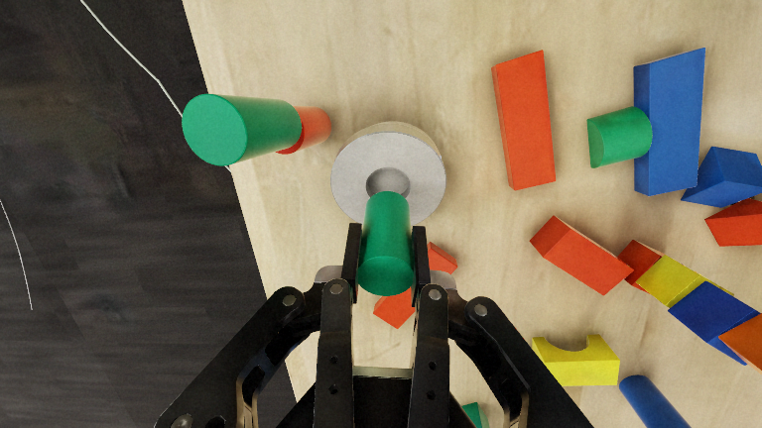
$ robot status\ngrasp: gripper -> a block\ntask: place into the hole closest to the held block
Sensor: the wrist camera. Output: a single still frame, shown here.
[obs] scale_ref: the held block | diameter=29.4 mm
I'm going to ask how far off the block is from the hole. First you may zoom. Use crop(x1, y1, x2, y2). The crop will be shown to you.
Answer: crop(300, 160, 490, 350)
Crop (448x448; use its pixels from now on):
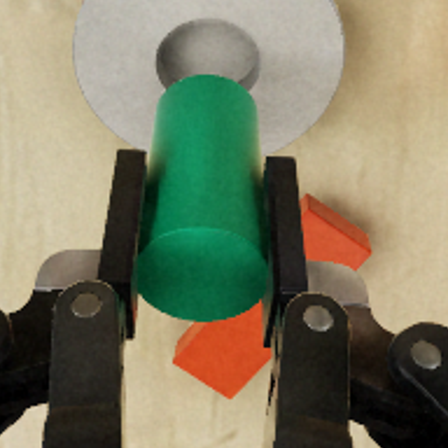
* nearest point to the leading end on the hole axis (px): [207, 106]
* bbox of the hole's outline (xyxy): [155, 18, 260, 107]
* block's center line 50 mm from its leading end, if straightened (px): [204, 251]
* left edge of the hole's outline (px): [155, 64]
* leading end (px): [206, 117]

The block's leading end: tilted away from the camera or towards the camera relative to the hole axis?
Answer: away
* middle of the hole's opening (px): [207, 65]

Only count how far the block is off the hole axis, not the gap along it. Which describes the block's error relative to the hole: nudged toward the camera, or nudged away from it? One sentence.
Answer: It's nudged away from the camera.

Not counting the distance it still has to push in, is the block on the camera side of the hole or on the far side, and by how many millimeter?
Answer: On the far side, 4.0 mm.
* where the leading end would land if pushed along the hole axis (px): [207, 76]

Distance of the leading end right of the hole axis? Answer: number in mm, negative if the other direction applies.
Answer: -0.1
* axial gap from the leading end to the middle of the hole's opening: 21.2 mm
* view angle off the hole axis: 32.5°
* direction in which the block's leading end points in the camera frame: [0.04, -0.58, 0.81]
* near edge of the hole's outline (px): [208, 18]
